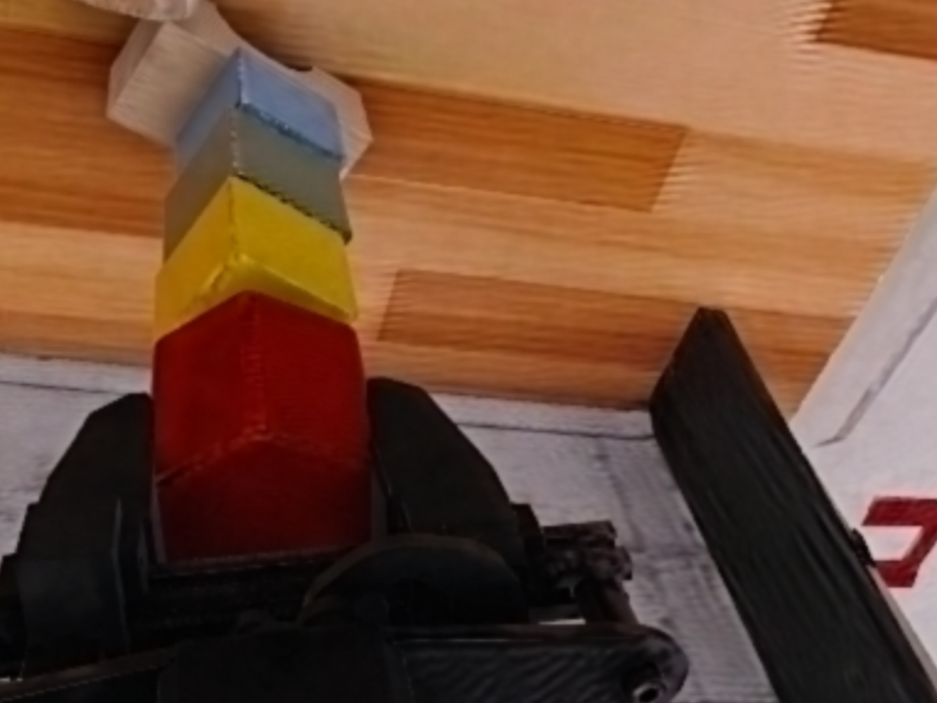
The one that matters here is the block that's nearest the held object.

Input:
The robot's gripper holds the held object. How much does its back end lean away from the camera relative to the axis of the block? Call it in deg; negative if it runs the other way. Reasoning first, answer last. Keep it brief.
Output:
If it were straight, the held object would be seen about 40° from end-on
It's seen about 37° from end-on
Its back end leans 40 - 37 = 3° closer to the camera, so its leading end points farther from the camera
=> -3

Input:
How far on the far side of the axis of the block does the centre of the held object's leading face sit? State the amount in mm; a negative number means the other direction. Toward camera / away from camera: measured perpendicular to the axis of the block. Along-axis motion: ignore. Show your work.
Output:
Leading end at (259, 381), block at (255, 340)
Gap along the axis ≈ 4.9 mm
Pushed straight on, it lands at (257, 364)
Its miss has a component of 23.9 px farther from the camera
Scale that way ≈ 4.07 px/mm
Offset = 23.9 / 4.07 = 5.9 mm
=> 5.9

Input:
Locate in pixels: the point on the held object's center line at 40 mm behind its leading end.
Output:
(270, 529)

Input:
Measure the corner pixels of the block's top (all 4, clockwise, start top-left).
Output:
(236, 253), (360, 318), (272, 418), (151, 362)

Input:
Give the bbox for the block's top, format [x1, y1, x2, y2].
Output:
[151, 253, 360, 418]

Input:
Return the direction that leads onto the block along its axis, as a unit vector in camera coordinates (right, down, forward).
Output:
[-0.10, -0.62, 0.78]

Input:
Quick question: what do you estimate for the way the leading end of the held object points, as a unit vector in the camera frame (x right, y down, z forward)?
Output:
[-0.09, -0.57, 0.82]

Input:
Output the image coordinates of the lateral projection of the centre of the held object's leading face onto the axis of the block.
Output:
(257, 357)
